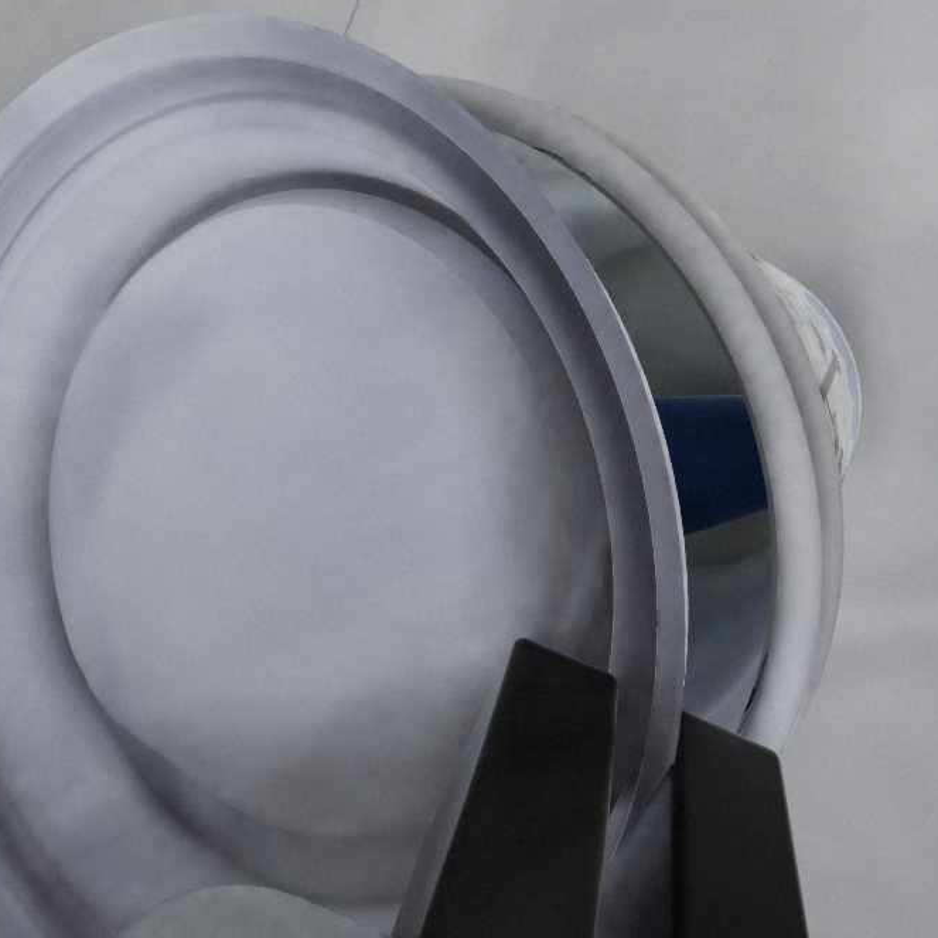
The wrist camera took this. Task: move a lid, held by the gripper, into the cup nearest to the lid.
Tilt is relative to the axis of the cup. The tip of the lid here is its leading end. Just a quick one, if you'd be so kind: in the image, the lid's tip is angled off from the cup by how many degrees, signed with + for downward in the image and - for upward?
+4°

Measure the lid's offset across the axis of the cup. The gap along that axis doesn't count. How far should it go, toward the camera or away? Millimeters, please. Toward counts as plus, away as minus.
+4 mm

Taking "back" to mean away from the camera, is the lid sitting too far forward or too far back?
too far back

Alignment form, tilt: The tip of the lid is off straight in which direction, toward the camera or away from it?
The tip is off straight by 3° away from the camera.

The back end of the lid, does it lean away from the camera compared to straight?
No
